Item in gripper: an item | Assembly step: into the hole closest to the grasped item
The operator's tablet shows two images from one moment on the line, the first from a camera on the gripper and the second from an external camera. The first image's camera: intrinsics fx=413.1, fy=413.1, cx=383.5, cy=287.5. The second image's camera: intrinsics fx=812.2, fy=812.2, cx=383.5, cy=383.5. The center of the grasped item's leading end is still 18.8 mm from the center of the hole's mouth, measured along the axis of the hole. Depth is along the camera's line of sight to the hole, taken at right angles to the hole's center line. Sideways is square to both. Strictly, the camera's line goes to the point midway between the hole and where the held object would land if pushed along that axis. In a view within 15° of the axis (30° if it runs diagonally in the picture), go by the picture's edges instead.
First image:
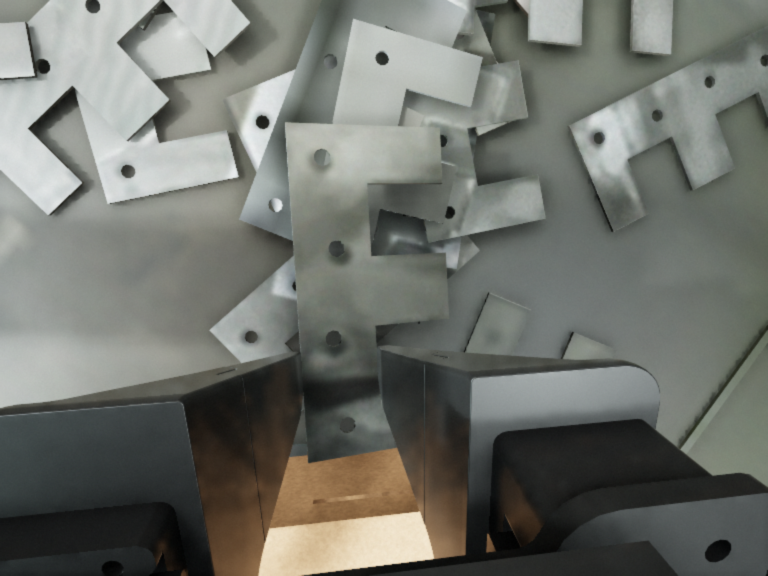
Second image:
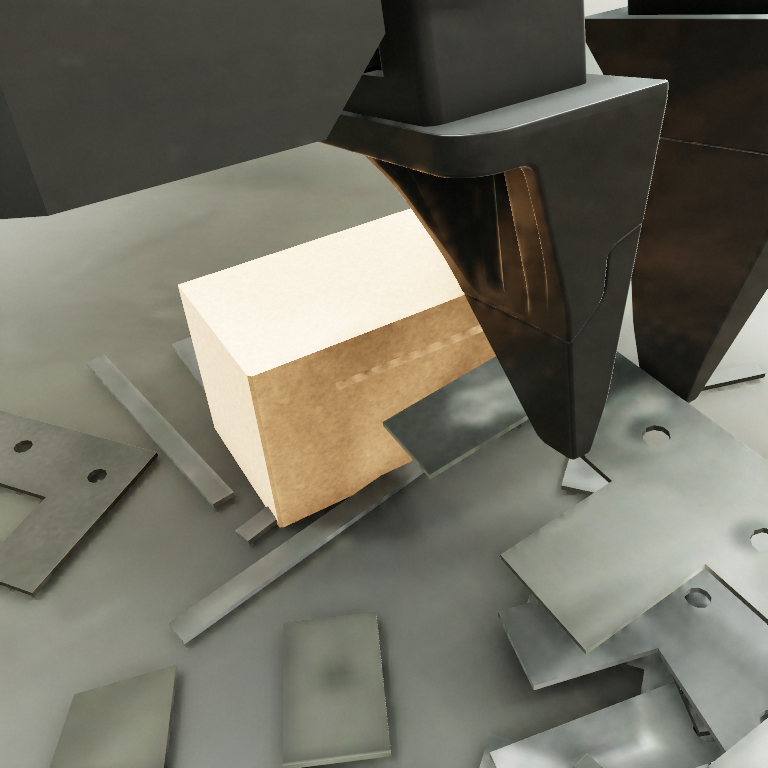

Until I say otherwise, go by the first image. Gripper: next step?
Swing the item's tail end 2 deg towards the camera, pivoting on its leading end. Turn it 9 deg clockwise, as seen from its tail end. Shift the item 0.0059 m away from the camera. Then slide it straight in.
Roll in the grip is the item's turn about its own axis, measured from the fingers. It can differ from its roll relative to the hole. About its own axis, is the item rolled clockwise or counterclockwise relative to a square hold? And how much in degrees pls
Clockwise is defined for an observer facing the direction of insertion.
Counterclockwise, 9 deg
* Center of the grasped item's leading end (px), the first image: (384, 448)
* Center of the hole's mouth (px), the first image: (386, 493)
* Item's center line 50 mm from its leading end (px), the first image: (375, 293)
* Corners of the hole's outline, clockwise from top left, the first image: (313, 499), (457, 484), (458, 488), (313, 503)
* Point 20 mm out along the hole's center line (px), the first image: (384, 437)
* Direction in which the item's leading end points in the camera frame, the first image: [0.06, 1.00, 0.05]
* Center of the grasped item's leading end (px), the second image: (478, 368)
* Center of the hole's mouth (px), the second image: (429, 349)
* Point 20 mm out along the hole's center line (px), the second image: (479, 393)
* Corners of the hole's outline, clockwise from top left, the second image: (335, 383), (514, 311), (513, 318), (336, 391)
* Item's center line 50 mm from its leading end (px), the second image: (648, 521)
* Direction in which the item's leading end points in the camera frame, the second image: [-0.51, -0.54, 0.67]
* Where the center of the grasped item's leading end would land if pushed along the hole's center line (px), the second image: (430, 327)
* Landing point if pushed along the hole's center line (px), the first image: (387, 504)
